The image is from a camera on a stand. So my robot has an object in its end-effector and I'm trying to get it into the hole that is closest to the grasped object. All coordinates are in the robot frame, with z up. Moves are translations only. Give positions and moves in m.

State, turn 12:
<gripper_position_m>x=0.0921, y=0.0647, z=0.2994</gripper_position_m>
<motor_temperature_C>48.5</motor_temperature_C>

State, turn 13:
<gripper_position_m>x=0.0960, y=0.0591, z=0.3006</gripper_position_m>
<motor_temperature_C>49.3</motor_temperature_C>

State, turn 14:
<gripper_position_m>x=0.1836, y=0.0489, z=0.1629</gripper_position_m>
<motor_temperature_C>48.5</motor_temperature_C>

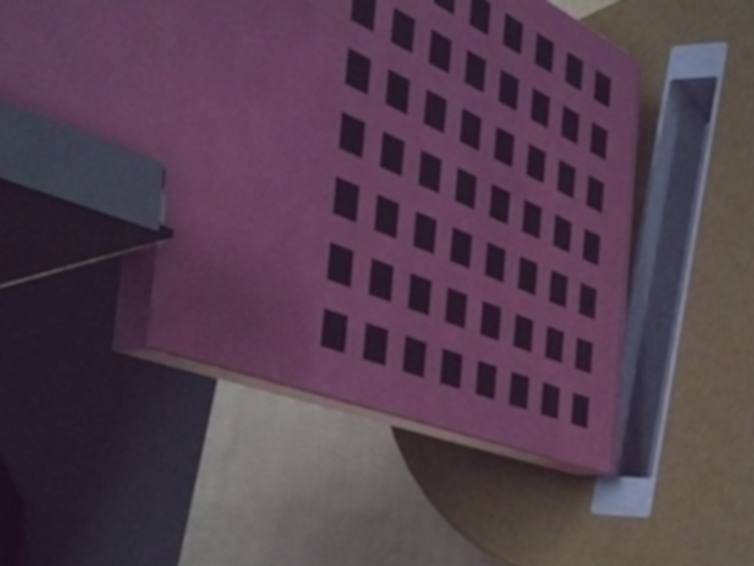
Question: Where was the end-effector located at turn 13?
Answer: x=0.0960, y=0.0591, z=0.3006

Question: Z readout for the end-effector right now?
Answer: 0.1629 m
